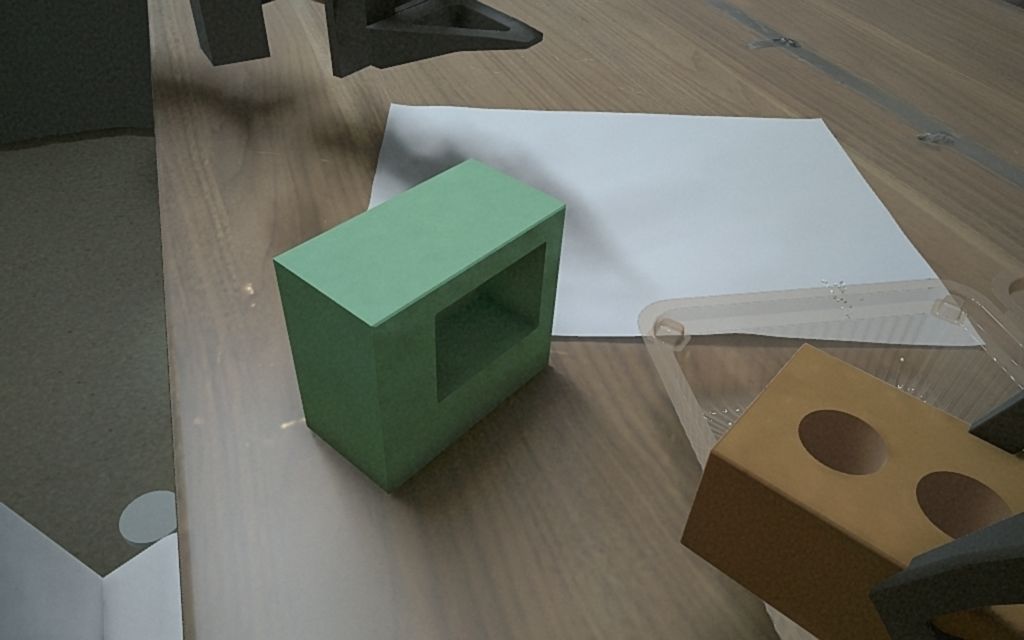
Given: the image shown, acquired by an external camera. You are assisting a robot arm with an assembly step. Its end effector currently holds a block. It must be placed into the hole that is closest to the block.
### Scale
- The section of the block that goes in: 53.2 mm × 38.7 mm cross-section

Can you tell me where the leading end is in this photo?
(742, 440)
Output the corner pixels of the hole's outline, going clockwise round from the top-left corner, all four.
(434, 315), (546, 241), (538, 326), (437, 404)
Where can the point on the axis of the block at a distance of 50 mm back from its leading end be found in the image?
(930, 551)
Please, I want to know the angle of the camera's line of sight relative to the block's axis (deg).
80°
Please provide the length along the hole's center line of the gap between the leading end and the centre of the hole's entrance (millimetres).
91.1 mm
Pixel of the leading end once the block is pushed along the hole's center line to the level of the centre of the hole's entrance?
(492, 293)
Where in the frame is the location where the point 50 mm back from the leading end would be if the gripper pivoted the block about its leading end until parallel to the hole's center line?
(930, 551)
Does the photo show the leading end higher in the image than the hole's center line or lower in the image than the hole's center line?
Higher
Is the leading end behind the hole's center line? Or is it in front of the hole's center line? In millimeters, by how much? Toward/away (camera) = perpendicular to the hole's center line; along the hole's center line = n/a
In front, 9.7 mm
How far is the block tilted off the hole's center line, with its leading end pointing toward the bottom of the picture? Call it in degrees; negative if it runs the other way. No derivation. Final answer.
0
